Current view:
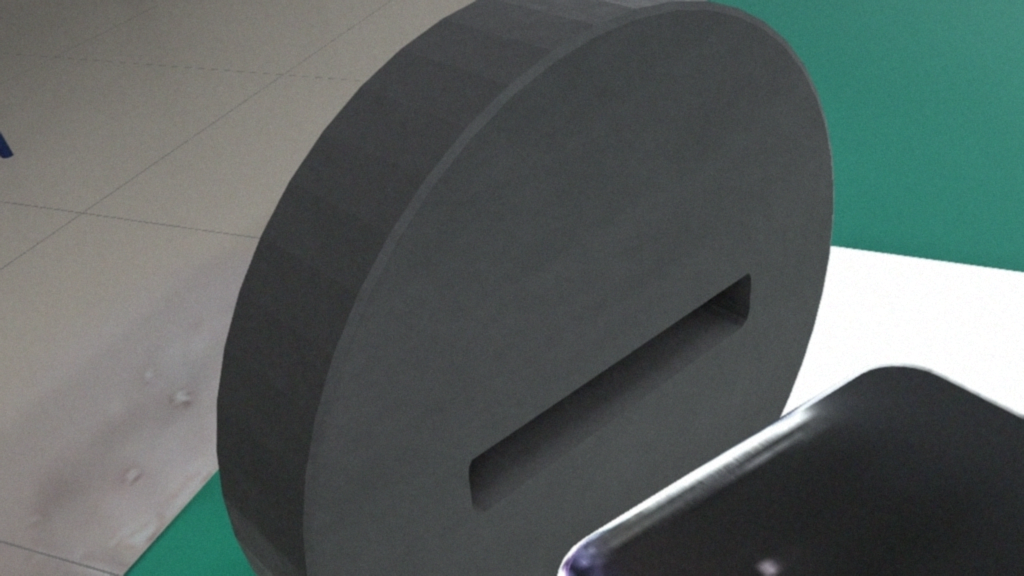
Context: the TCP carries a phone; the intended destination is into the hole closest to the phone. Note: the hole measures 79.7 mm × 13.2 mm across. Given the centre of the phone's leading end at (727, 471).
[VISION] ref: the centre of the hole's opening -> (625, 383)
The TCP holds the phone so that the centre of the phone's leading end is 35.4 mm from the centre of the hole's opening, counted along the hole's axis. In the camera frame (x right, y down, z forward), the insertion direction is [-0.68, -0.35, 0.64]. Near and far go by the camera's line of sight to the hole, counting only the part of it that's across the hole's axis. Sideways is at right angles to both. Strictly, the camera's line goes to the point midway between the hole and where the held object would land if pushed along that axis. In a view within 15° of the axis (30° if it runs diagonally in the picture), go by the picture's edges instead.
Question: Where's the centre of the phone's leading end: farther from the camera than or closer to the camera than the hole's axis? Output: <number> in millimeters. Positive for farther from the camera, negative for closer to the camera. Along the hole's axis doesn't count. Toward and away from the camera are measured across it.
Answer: -18.4
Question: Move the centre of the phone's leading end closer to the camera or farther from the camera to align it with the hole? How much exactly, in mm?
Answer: 18.4 mm farther
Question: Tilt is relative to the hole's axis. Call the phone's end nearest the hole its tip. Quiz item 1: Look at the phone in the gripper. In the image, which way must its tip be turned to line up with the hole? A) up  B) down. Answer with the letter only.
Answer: B
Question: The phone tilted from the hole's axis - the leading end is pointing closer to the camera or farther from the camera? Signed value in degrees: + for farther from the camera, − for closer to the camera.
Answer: 6
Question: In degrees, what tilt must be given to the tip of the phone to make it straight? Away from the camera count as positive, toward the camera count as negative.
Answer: -6°
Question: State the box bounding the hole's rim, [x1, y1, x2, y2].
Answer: [466, 270, 751, 519]
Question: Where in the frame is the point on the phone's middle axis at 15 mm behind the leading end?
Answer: (802, 523)
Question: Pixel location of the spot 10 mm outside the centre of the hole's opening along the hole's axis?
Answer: (666, 405)
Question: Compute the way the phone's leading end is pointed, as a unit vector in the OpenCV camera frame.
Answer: [-0.58, -0.39, 0.72]
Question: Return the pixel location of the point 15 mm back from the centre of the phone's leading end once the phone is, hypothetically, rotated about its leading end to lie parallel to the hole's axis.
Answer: (810, 518)
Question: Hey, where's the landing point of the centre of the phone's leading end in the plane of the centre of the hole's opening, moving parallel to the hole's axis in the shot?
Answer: (565, 378)
